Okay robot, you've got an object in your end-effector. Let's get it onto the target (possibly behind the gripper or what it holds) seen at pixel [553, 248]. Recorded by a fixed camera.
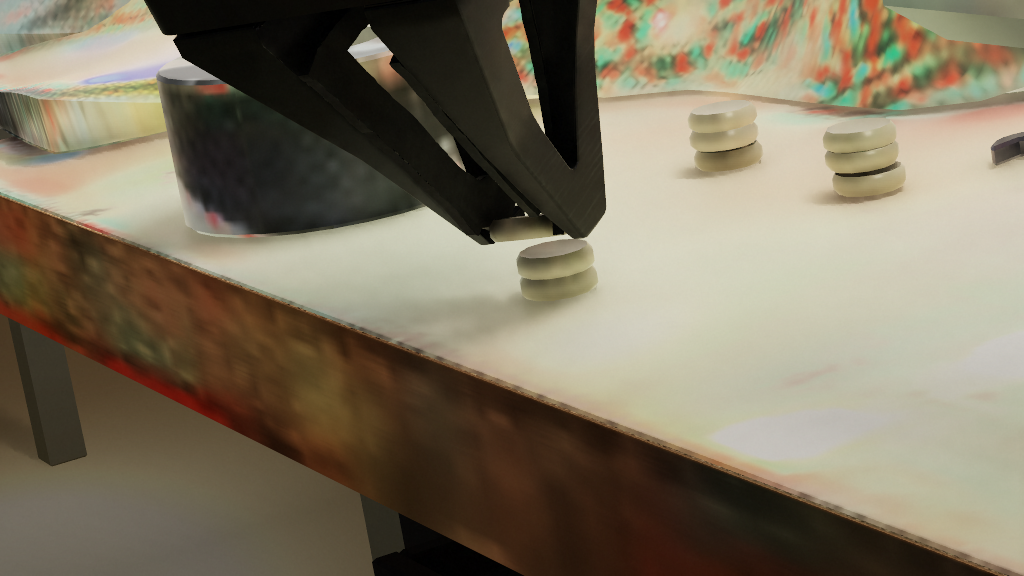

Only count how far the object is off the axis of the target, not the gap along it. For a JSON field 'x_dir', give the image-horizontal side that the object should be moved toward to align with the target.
right

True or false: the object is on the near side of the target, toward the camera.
True

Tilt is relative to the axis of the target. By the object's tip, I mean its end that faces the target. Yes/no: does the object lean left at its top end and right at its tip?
no

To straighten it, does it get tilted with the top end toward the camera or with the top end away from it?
Top toward

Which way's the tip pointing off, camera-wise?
Toward the camera.

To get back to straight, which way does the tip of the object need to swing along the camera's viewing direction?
Away from the camera
